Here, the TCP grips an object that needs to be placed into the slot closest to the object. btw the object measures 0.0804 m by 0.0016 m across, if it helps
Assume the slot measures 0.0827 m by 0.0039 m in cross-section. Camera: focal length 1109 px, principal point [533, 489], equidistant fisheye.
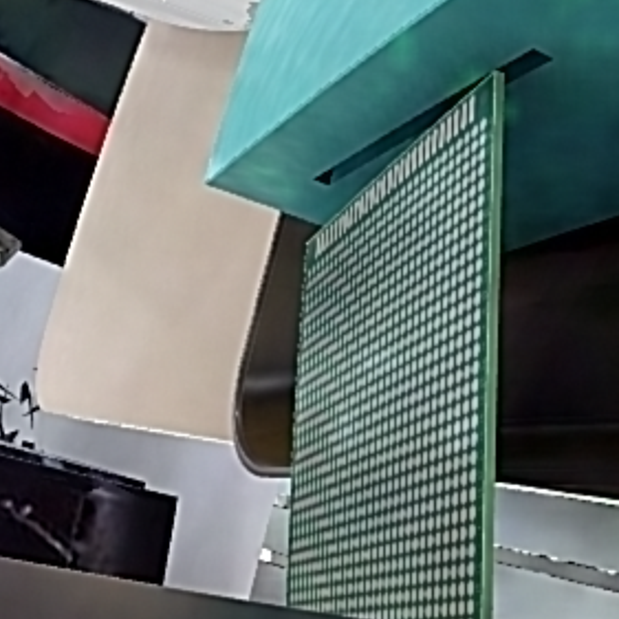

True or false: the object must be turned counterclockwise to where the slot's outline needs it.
False
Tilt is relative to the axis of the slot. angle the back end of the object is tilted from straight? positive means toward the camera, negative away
+4°
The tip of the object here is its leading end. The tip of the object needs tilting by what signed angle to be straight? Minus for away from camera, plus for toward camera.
+4°
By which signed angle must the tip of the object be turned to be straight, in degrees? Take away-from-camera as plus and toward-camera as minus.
-4°
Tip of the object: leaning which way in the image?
Left
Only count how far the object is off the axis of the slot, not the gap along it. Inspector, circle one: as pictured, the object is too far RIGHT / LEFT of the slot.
Left
